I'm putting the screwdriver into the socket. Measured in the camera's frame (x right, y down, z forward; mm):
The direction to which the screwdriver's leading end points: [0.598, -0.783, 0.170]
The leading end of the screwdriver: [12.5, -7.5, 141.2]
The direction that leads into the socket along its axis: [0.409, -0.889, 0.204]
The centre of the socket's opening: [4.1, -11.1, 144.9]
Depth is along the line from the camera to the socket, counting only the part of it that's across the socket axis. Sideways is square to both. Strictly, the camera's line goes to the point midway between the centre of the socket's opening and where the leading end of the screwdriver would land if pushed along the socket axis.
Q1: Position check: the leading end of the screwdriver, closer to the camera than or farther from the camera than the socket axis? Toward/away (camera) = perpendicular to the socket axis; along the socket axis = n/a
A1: Closer

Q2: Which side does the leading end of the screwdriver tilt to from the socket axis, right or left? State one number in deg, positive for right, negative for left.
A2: 13

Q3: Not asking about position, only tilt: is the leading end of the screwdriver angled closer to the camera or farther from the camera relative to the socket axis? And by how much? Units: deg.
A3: Closer, 1 degree

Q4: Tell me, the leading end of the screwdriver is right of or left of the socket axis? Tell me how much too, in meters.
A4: Right, 0.009 m
